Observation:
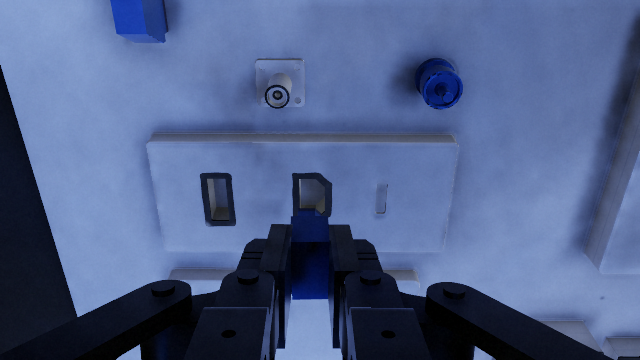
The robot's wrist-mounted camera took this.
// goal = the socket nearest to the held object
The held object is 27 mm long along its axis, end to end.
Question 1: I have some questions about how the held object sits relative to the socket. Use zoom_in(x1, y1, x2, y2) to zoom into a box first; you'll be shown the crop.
zoom_in(230, 170, 420, 360)
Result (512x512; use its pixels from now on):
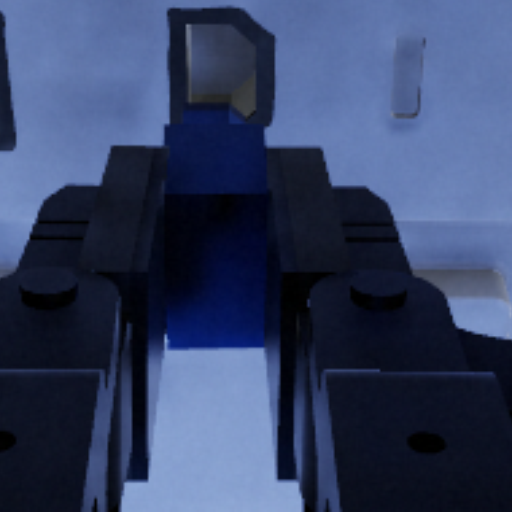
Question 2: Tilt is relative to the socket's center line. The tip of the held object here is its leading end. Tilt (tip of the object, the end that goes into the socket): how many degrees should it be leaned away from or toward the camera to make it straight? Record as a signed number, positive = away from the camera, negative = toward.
-5°
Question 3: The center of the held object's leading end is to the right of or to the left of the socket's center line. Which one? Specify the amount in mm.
0 mm
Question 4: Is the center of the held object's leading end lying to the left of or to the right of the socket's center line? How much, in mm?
0 mm
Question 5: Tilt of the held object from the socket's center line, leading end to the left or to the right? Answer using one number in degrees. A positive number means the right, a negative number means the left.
-1
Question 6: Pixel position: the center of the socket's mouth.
(220, 80)
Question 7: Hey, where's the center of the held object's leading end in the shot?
(215, 158)
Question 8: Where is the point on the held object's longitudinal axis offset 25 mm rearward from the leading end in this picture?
(215, 264)
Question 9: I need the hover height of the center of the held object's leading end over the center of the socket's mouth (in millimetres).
20 mm
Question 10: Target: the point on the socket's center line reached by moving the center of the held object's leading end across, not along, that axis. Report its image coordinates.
(217, 157)
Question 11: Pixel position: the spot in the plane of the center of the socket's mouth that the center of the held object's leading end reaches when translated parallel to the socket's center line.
(218, 81)
